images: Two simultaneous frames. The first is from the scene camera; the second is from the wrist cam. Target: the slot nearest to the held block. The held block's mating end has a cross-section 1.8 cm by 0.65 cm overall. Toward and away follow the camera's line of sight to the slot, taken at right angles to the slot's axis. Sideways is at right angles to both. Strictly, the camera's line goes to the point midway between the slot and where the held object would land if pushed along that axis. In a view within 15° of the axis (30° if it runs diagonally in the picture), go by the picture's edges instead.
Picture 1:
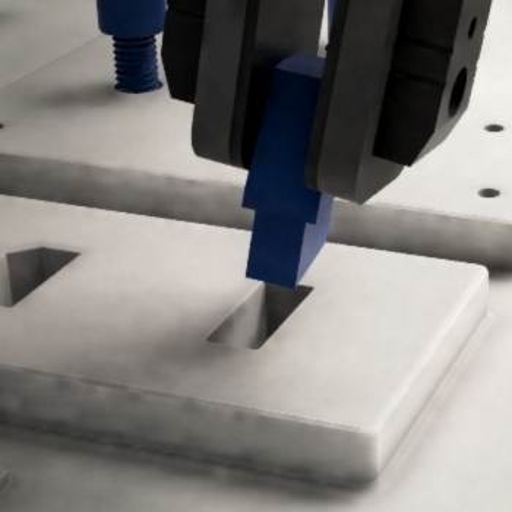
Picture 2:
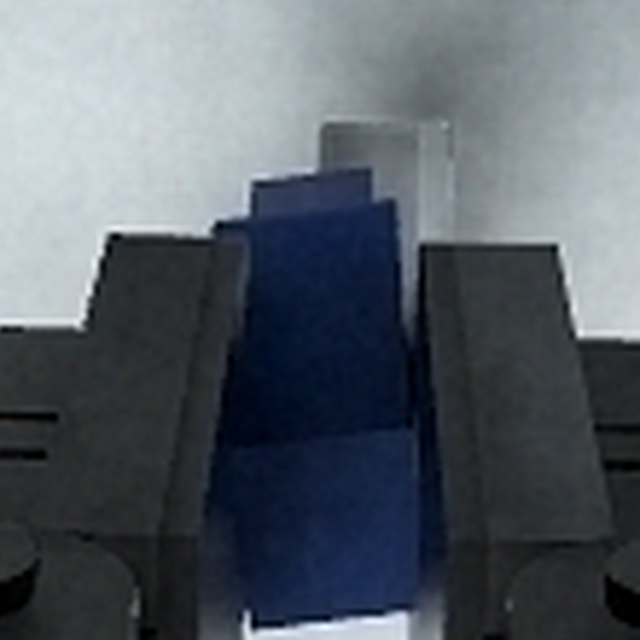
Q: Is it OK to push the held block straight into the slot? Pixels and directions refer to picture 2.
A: No. Swing the held block's tail end 11 deg to the right, pivoting on its leading end. Twist it 9 deg clockwise, as seen from its tail end. Move the held block 3.5 mm to the right and 2.2 mm further from the camera. Then guide it straight in.
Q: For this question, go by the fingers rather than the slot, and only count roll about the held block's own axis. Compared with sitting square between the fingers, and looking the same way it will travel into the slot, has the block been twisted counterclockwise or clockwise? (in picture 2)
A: counterclockwise
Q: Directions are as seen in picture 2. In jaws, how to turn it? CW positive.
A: +9°
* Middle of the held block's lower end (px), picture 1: (287, 258)
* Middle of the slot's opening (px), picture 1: (261, 312)
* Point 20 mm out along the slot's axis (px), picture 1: (255, 173)
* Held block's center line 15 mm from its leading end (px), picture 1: (304, 150)
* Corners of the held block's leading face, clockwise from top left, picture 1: (280, 230), (326, 241), (294, 289), (244, 277)
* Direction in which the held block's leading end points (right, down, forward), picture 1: [-0.19, 0.90, 0.40]
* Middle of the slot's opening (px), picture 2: (383, 290)
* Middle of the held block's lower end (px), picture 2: (334, 329)
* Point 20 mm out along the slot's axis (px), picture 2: (445, 389)
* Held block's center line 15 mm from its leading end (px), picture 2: (331, 438)
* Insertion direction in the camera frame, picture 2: [-0.20, -0.29, 0.94]
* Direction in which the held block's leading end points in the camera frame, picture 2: [-0.04, -0.39, 0.92]
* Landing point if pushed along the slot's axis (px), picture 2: (312, 289)
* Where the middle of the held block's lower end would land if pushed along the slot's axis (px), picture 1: (289, 317)
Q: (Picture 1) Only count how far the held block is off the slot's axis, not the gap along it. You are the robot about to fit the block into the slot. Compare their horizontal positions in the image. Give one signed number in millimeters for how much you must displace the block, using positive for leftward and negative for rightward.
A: +3.7 mm
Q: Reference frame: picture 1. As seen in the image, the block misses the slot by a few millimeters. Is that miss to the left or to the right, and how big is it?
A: To the right, 3.7 mm
